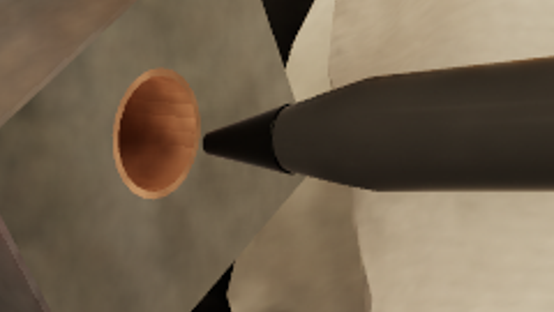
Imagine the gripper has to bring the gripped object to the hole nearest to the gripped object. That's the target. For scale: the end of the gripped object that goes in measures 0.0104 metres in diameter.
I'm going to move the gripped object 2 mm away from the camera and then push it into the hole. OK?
Not yet. Tilt the gripped object's back end 8° down in the image, pivoting on its leading end. Then make that move, and guide it straight in.
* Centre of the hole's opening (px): (158, 134)
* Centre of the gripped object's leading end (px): (209, 143)
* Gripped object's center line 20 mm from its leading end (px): (386, 133)
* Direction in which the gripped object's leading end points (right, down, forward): [-0.71, -0.03, 0.70]
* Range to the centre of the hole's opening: 12.9 cm
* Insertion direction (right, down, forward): [-0.71, -0.16, 0.68]
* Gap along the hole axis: 8 mm
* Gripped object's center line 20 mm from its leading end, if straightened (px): (386, 165)
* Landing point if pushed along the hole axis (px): (146, 136)
